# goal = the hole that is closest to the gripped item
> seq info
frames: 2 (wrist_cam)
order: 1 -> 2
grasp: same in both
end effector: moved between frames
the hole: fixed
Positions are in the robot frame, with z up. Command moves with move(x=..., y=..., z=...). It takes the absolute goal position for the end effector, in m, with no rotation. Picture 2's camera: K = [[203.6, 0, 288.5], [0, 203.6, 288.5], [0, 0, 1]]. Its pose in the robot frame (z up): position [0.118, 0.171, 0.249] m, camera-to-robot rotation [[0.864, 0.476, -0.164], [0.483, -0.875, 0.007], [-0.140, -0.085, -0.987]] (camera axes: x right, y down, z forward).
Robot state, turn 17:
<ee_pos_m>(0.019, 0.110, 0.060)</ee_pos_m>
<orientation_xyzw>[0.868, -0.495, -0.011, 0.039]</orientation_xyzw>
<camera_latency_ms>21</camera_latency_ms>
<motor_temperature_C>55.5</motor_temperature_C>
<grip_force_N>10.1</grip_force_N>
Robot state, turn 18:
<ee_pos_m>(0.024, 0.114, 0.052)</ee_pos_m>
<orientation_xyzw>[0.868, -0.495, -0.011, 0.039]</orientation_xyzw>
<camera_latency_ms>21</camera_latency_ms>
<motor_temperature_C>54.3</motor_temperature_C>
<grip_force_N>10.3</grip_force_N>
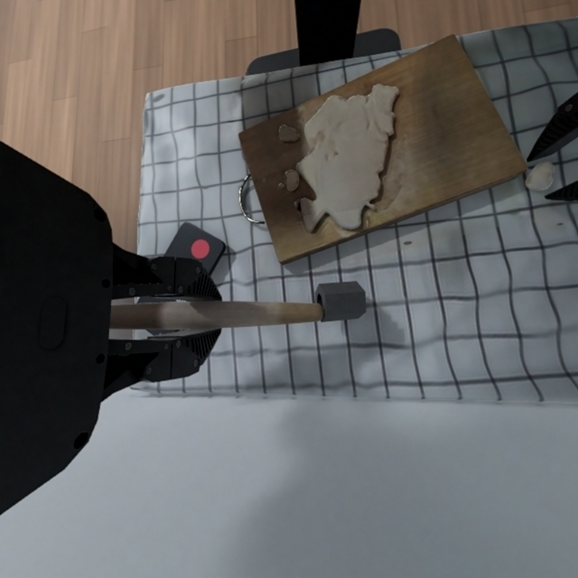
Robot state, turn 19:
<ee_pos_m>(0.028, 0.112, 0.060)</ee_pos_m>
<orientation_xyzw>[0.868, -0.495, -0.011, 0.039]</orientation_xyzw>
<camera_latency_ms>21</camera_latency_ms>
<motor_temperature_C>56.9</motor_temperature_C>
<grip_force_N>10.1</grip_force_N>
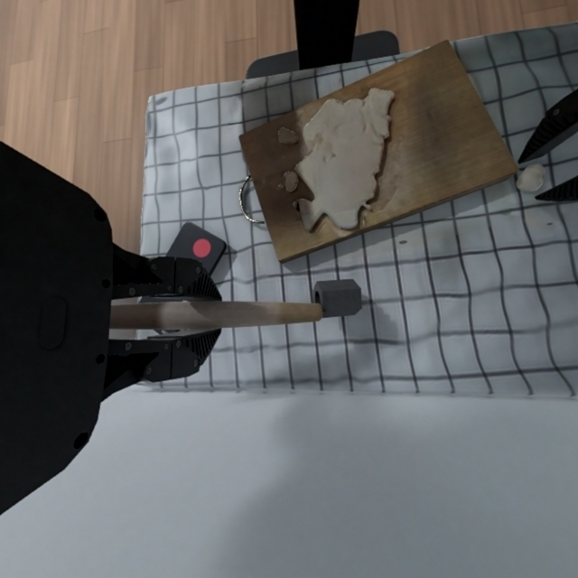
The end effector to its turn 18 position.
move(x=0.024, y=0.114, z=0.052)
